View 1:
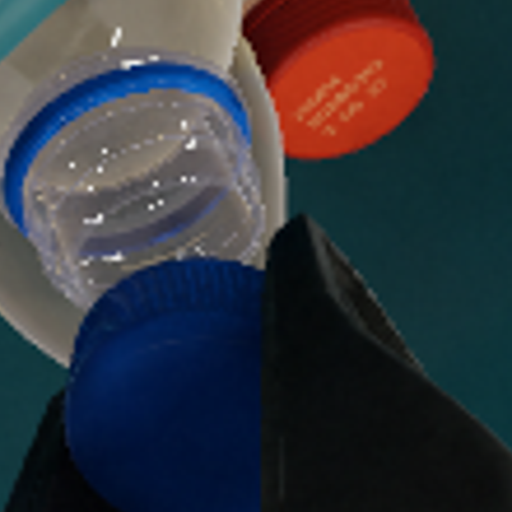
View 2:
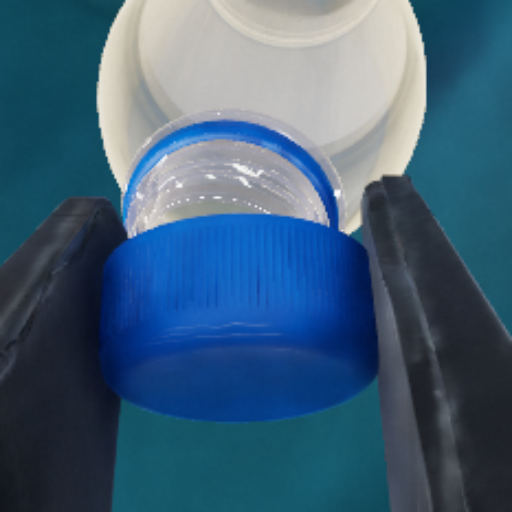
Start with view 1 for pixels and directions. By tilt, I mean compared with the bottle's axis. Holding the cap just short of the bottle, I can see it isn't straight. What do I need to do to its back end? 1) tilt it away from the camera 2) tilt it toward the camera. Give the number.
1
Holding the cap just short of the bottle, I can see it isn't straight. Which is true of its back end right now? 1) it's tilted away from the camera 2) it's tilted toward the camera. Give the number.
2
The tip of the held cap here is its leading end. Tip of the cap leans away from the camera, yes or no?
Yes
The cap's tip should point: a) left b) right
a
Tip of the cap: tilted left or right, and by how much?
Right by 16°
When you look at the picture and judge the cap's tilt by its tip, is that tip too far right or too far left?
The tip is too far right.
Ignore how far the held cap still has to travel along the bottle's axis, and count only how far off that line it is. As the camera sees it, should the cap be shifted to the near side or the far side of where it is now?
the near side
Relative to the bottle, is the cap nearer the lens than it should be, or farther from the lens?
Farther
